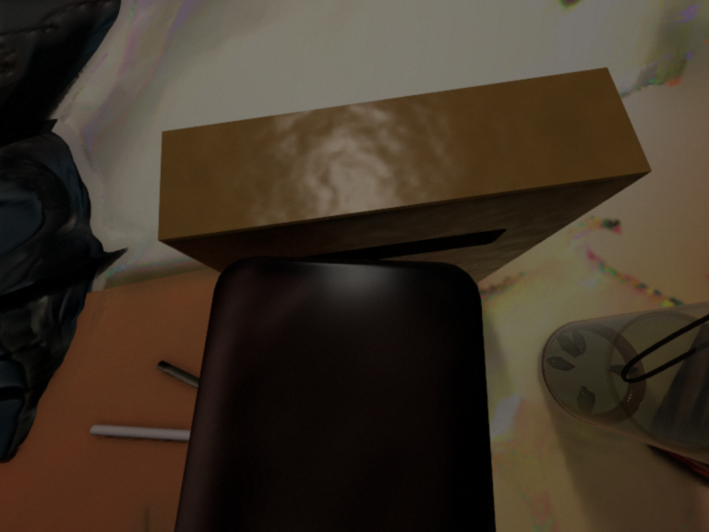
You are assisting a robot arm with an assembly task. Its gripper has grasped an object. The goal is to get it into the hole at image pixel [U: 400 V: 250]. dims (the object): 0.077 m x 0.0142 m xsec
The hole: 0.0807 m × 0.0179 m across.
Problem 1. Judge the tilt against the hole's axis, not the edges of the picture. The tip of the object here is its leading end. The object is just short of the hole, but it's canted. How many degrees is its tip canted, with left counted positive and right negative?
-10°
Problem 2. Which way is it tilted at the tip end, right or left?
right
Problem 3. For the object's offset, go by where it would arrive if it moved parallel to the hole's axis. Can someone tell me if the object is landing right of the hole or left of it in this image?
It's landing left of it.
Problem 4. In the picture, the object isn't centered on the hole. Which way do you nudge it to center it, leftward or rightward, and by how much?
Rightward, 19 mm
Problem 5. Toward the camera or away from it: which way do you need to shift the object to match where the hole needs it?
Away
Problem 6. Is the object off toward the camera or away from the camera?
toward the camera
